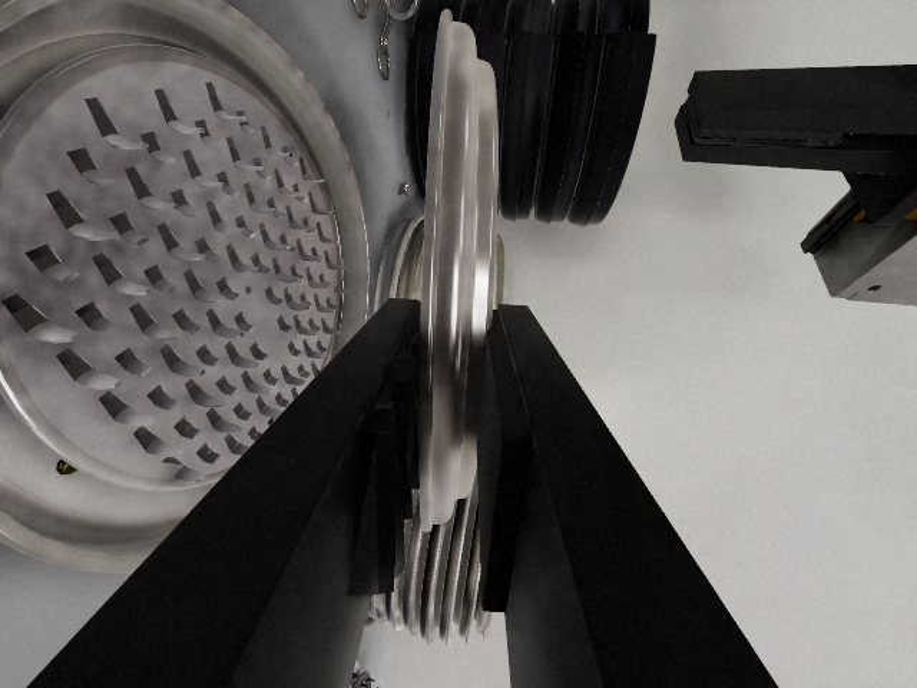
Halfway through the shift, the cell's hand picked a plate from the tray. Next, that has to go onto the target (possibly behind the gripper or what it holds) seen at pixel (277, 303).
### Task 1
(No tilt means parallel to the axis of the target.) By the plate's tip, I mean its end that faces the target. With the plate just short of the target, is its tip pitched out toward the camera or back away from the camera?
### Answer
Out toward the camera
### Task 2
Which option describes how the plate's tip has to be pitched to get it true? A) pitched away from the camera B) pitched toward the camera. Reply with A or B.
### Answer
A
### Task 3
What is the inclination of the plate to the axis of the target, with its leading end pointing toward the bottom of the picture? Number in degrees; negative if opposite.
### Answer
+3.4
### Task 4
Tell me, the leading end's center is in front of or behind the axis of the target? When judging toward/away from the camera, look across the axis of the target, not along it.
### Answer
Behind
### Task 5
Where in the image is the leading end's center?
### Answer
(436, 295)
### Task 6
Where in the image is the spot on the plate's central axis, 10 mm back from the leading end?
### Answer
(464, 296)
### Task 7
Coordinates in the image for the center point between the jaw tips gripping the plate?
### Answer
(454, 362)
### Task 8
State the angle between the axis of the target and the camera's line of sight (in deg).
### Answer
54.5 degrees
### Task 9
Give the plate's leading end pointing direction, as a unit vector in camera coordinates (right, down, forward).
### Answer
[-1.00, -0.04, -0.03]
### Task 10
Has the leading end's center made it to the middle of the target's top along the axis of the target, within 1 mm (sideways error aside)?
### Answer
No
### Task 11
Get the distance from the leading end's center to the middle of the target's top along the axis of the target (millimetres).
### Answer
44.8 mm
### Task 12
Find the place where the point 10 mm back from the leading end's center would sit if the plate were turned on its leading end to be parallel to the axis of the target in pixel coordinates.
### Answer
(464, 298)
